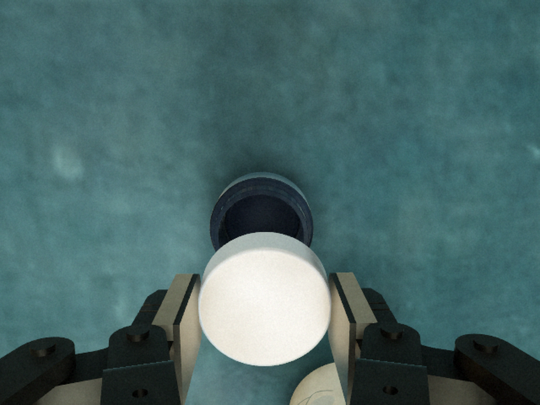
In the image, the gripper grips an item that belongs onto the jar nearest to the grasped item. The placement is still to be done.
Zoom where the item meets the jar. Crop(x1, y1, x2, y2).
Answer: crop(160, 100, 440, 380)
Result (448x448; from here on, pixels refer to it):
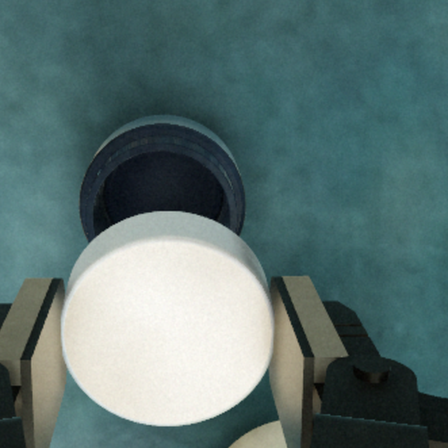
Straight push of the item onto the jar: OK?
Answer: Not yet. Swing the item's rear end 9° towards the camera, pivoting on its leading end. Move the item 2.6 mm left and 8.6 mm towards the camera. Then push it straight on.
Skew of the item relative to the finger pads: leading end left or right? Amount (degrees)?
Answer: 0°
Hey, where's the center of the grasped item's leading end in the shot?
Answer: (167, 304)
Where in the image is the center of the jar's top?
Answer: (161, 218)
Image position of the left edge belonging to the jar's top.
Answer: (84, 213)
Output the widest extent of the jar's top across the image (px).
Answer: 154 px
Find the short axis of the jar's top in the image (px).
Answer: 147 px
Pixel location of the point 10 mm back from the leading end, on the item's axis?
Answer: (167, 330)
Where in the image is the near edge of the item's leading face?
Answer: (174, 210)
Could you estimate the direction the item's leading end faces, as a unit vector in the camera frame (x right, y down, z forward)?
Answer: [-0.01, -0.33, 0.94]
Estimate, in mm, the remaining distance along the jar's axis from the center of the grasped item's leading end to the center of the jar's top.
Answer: Hard to tell from nearly end-on: probably 16 to 37 mm. A look from the side would settle it.
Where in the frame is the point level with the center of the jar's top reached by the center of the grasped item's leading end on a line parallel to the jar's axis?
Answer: (170, 254)
